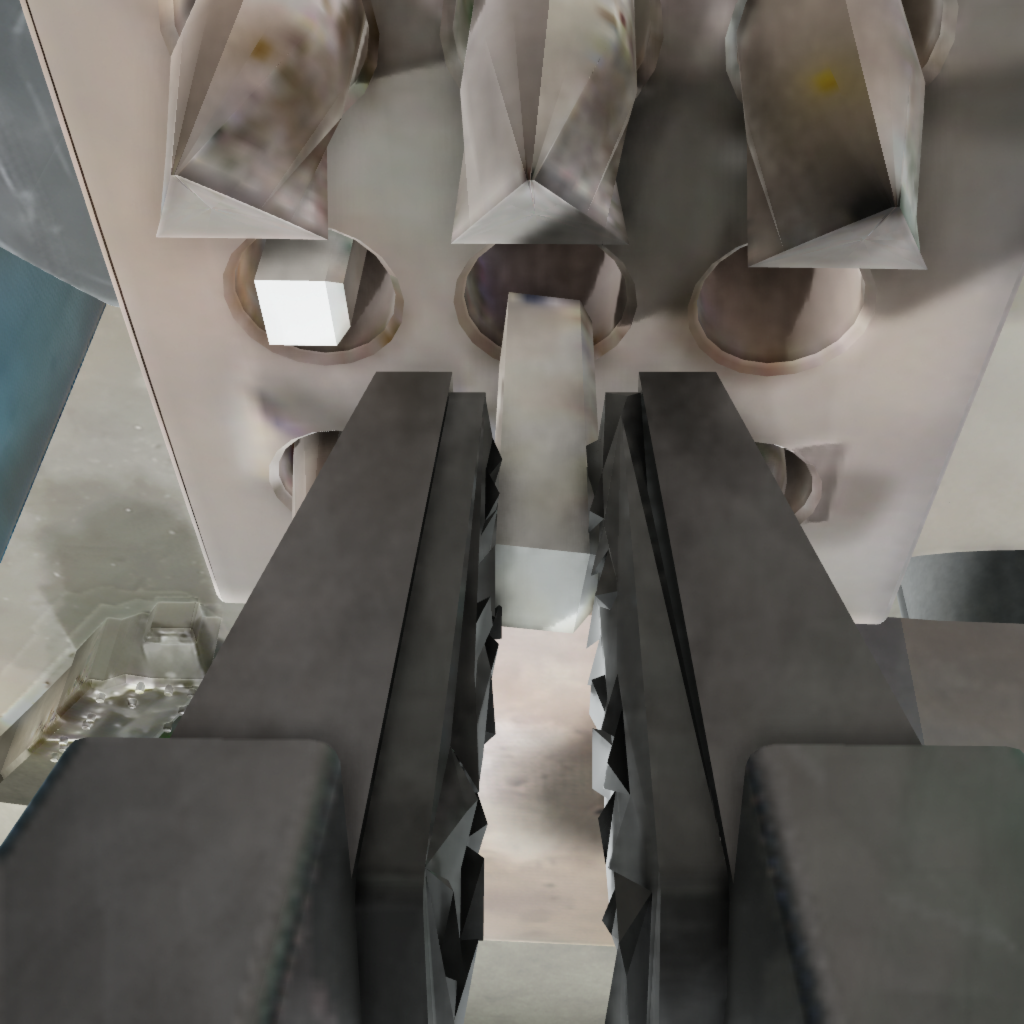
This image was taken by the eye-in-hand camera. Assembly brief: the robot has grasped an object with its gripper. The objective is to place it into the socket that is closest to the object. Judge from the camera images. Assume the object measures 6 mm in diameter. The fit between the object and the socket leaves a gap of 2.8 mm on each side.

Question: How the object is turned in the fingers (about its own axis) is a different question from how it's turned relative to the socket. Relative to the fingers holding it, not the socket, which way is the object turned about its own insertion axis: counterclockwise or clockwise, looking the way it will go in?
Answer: Clockwise
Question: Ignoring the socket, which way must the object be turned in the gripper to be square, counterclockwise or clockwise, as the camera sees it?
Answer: It must be turned counterclockwise in the gripper.
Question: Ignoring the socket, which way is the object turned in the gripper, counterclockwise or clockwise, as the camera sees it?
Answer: It's turned clockwise in the gripper.
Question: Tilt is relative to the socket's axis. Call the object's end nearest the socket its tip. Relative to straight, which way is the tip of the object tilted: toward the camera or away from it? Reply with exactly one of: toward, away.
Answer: away
